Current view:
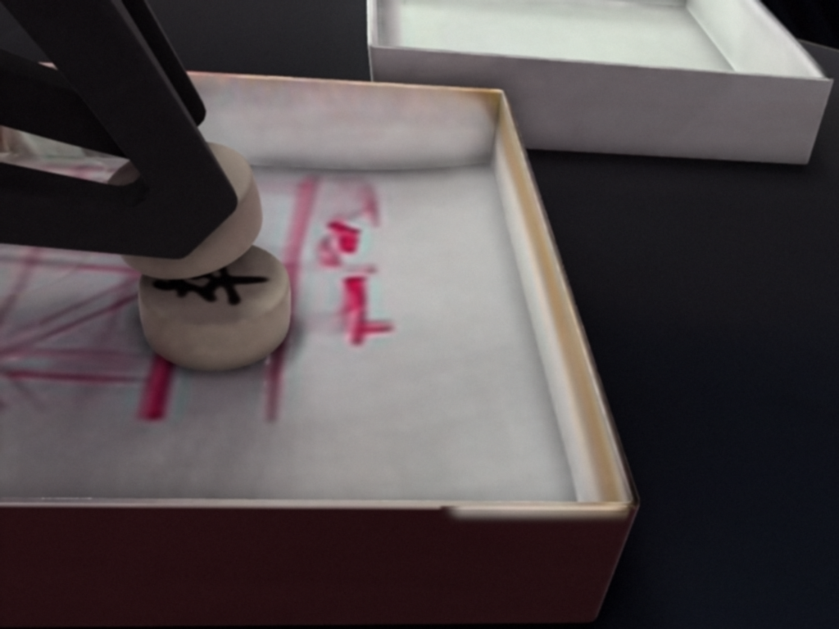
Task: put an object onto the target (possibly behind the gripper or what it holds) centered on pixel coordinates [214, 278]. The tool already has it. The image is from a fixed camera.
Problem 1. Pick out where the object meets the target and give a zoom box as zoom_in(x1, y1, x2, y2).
zoom_in(0, 50, 330, 380)
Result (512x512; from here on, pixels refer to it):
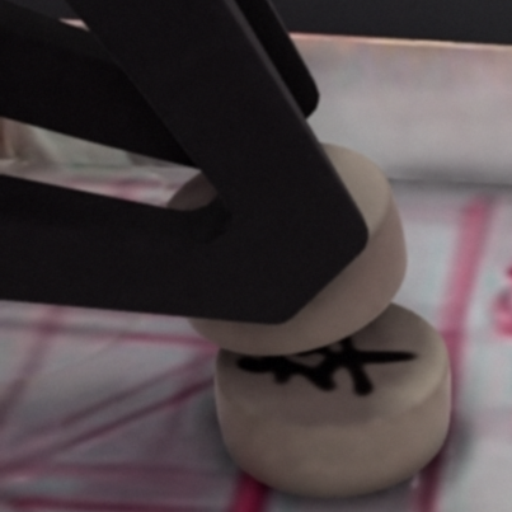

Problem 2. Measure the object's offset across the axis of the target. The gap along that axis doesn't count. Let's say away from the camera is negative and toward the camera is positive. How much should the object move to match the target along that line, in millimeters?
+8.4 mm

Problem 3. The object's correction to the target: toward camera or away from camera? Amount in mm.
Toward camera, 8.4 mm.

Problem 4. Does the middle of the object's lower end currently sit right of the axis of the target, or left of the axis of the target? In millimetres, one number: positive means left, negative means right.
3.5

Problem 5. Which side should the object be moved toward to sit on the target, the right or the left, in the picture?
right

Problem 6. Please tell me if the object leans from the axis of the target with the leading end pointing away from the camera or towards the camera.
away

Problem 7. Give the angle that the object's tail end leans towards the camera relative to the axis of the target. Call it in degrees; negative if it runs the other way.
5

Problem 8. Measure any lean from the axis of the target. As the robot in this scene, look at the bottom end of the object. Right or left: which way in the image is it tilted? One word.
right

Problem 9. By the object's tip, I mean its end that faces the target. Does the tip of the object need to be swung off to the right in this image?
No.
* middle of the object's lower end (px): [296, 280]
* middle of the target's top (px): [333, 355]
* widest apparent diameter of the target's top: 235 px
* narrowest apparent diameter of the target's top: 137 px
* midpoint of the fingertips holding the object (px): [303, 202]
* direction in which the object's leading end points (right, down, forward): [0.07, 0.69, 0.72]
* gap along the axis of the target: 4.9 mm
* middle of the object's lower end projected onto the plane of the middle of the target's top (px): [299, 314]
